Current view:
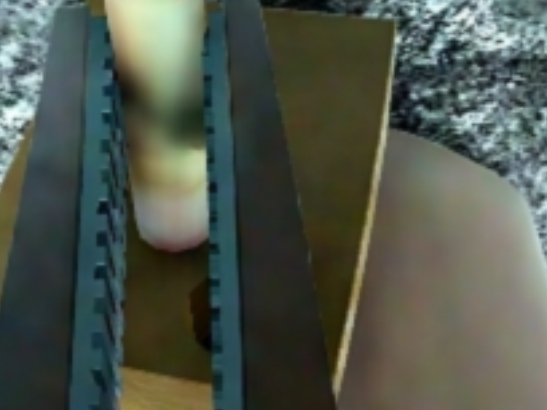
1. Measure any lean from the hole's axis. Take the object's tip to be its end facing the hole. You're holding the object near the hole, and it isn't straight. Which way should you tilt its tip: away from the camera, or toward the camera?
away
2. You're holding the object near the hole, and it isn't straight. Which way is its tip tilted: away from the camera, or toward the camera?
toward
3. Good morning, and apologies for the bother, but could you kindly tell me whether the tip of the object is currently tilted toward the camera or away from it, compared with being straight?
Toward
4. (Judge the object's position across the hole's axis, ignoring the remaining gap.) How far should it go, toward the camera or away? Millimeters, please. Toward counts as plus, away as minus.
+17.2 mm
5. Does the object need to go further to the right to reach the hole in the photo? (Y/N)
Y
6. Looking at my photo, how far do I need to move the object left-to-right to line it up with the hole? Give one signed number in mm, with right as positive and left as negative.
+7.1 mm
